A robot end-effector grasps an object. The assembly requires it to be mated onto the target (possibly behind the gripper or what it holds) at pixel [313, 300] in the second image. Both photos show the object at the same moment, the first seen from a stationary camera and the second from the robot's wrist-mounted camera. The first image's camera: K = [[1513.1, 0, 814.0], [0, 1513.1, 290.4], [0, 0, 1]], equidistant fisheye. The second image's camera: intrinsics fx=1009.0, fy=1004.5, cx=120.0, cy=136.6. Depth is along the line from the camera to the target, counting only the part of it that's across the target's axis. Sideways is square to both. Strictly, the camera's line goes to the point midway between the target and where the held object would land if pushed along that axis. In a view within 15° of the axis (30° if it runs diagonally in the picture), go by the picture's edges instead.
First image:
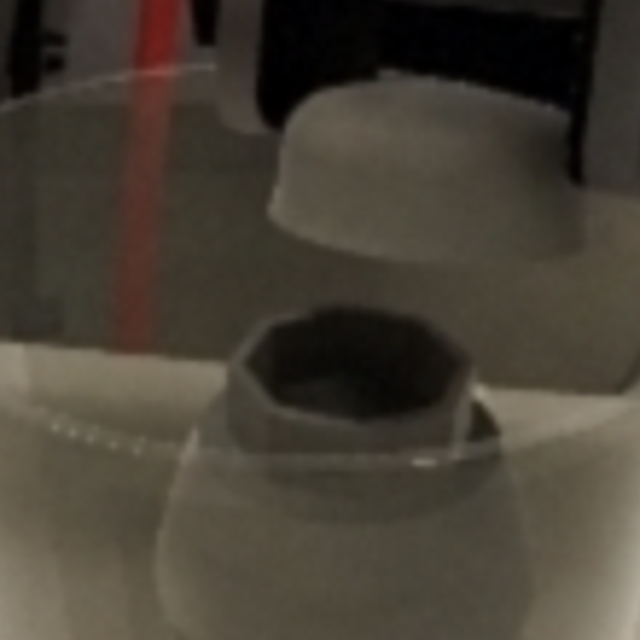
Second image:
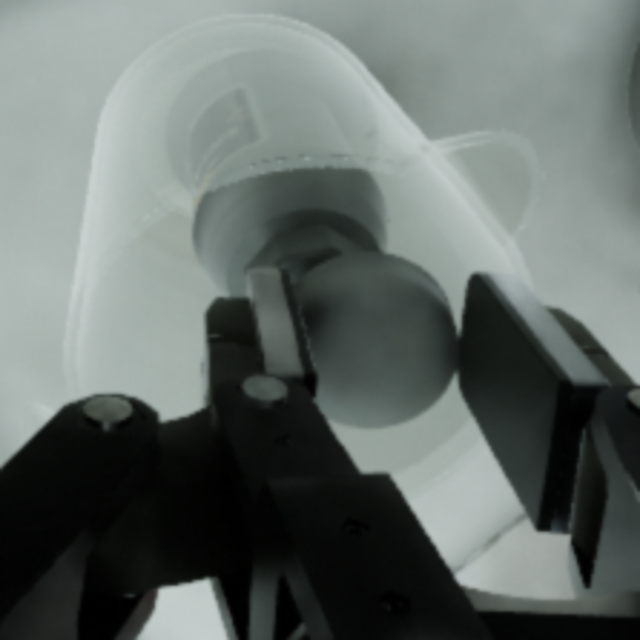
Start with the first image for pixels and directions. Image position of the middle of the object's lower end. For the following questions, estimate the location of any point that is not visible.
[430, 219]
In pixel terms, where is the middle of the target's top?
[352, 362]
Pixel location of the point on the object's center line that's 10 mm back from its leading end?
[441, 111]
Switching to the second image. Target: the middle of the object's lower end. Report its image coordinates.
[363, 332]
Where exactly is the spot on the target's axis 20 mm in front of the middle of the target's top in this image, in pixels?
[337, 373]
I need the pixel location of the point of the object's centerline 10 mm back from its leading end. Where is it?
[375, 362]
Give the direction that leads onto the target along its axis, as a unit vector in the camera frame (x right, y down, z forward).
[-0.03, -0.46, 0.89]
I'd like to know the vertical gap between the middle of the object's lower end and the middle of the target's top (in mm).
14.7
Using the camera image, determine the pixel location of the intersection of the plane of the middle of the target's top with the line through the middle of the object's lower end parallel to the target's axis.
[343, 281]
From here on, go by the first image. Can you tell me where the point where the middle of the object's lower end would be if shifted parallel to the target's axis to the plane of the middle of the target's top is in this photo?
[420, 358]
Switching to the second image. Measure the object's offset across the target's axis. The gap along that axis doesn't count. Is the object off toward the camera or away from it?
toward
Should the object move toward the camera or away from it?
away
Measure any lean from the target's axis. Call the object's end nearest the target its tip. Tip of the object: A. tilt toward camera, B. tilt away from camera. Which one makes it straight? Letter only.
A
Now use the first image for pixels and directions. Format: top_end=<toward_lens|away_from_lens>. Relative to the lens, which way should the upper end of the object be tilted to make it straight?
top_end=toward_lens
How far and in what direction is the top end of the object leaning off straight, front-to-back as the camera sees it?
11° away from the camera
